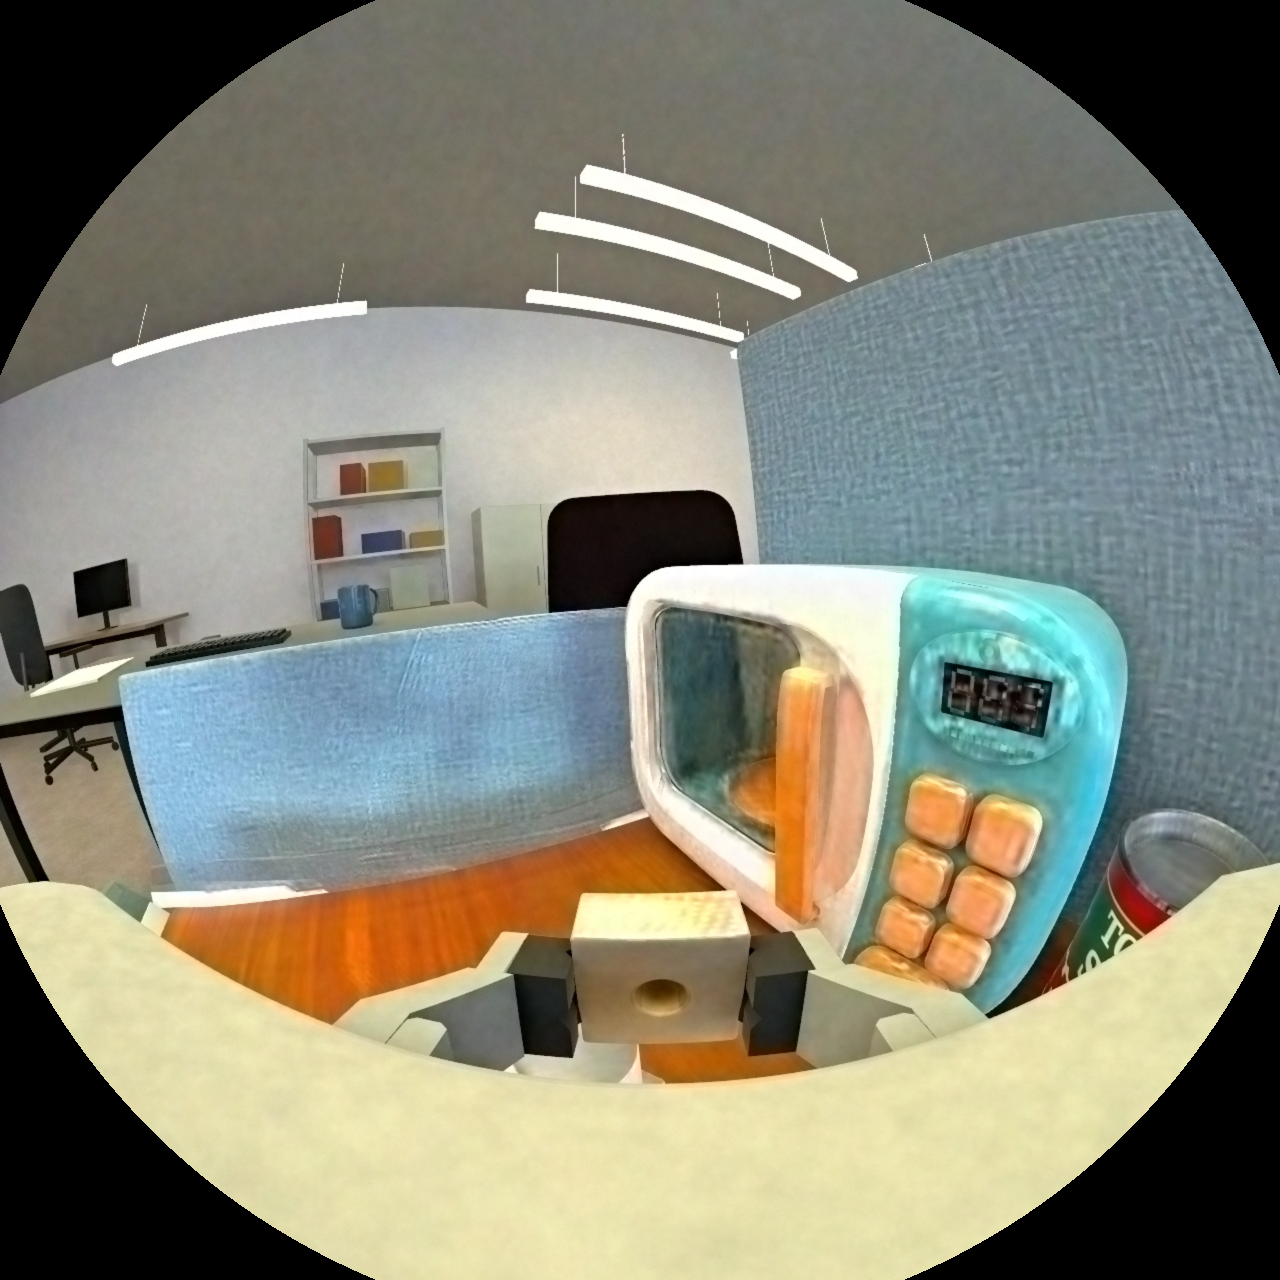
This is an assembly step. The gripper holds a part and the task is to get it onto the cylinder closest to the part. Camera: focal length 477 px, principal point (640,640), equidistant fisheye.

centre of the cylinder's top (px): (573,1046)
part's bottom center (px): (659,1019)
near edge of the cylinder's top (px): (578,1099)
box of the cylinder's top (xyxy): [510, 999, 638, 1099]
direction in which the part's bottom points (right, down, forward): [0.02, 1.00, 0.06]
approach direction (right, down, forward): [0.05, 0.98, 0.20]
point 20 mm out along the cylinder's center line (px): (560,999)
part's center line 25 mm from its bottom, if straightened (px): (656,944)
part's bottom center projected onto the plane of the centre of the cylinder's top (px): (660,1049)
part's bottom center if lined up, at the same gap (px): (564,1015)
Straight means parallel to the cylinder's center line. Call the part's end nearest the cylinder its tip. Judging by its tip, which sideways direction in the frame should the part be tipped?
Right
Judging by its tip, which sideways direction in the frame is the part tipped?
Left
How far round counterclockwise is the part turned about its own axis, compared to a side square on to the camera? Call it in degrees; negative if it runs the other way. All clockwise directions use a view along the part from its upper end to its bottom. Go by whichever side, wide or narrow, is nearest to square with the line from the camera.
+1
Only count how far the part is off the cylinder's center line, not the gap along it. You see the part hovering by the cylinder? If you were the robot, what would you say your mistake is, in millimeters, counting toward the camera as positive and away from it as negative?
+4.2 mm
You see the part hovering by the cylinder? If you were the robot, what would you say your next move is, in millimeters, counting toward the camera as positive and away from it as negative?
-4.2 mm
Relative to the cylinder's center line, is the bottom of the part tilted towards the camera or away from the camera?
towards
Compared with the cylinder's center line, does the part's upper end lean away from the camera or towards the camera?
away
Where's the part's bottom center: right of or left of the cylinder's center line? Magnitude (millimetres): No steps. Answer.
right, 19.0 mm
